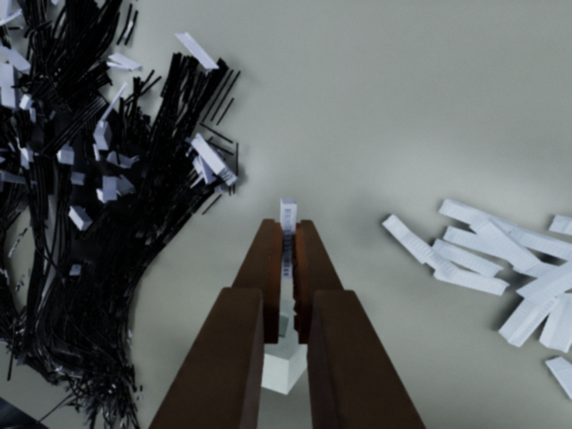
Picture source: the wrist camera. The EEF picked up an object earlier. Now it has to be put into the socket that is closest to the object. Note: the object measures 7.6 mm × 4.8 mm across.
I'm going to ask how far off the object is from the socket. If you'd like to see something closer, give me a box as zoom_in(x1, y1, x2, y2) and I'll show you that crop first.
zoom_in(180, 190, 350, 360)
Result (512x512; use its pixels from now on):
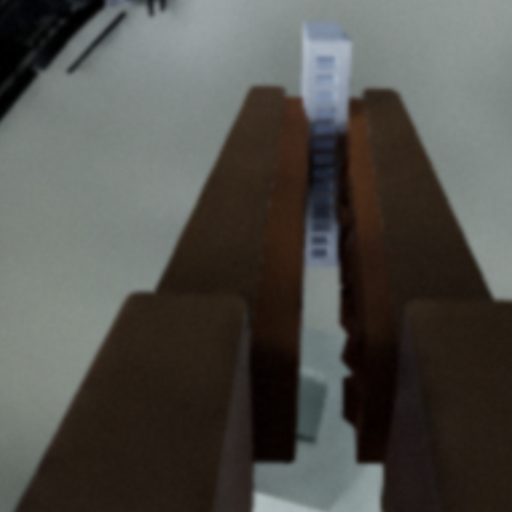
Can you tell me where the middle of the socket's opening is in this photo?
(297, 400)
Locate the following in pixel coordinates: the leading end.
(318, 247)
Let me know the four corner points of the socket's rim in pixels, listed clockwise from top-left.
(282, 362), (331, 374), (315, 444), (260, 429)
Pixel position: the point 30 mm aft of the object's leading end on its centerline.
(326, 39)
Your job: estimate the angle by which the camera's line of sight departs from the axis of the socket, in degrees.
33°
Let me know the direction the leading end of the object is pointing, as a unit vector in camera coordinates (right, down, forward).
[-0.03, 0.91, 0.41]
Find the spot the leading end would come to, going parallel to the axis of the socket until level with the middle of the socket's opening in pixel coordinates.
(313, 404)
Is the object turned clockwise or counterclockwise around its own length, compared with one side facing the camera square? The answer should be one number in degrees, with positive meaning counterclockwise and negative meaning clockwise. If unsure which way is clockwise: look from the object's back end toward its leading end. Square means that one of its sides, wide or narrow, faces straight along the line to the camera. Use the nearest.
+6
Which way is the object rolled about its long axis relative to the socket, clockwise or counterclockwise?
Counterclockwise
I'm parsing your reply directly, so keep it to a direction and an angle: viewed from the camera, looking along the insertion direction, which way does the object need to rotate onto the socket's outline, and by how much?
clockwise 18°
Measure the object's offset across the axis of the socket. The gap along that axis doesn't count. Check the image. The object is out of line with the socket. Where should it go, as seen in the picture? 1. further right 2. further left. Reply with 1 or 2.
2
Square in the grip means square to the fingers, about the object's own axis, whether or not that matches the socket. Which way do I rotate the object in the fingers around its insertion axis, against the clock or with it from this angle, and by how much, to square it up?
With the clock, 5°
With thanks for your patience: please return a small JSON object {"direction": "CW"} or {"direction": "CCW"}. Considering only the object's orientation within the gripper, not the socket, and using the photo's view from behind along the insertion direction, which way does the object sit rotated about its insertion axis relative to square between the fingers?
{"direction": "CCW"}
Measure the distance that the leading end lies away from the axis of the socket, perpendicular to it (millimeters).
3 mm
